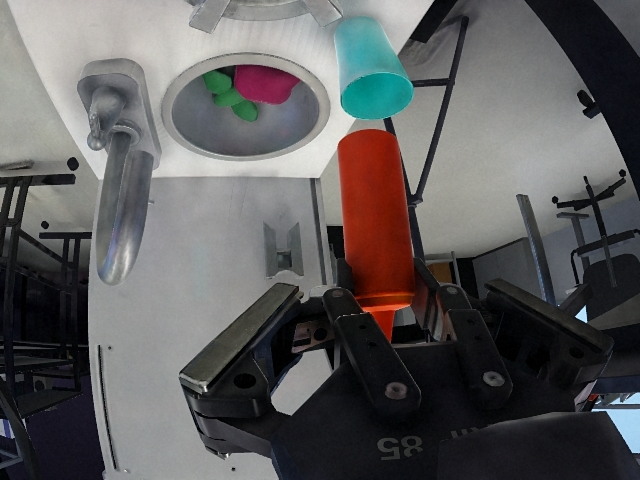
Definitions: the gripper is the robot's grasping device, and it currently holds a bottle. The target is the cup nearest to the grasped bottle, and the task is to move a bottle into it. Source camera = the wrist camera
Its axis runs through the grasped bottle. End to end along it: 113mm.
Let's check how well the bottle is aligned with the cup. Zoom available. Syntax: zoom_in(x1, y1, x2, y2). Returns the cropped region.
zoom_in(170, 0, 560, 390)
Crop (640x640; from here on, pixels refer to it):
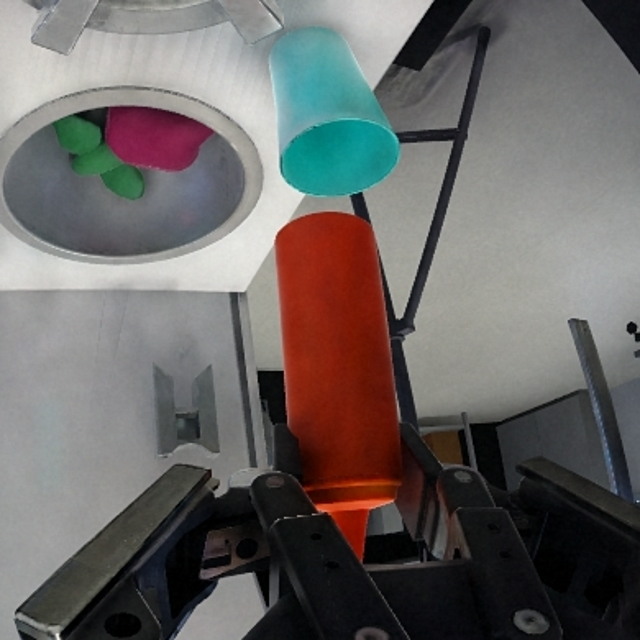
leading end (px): (324, 238)
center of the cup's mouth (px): (340, 161)
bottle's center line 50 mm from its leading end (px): (338, 372)
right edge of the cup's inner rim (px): (398, 149)
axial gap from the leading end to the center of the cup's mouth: 35.9 mm
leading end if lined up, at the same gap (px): (360, 236)
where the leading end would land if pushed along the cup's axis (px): (307, 162)
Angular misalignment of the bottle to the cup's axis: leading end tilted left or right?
right
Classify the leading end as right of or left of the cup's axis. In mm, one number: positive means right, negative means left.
-12.8
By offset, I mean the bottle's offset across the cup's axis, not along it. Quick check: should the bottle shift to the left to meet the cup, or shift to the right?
It should shift to the right.
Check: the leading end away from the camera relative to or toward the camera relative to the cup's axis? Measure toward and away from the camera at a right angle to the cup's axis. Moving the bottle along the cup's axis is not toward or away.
toward
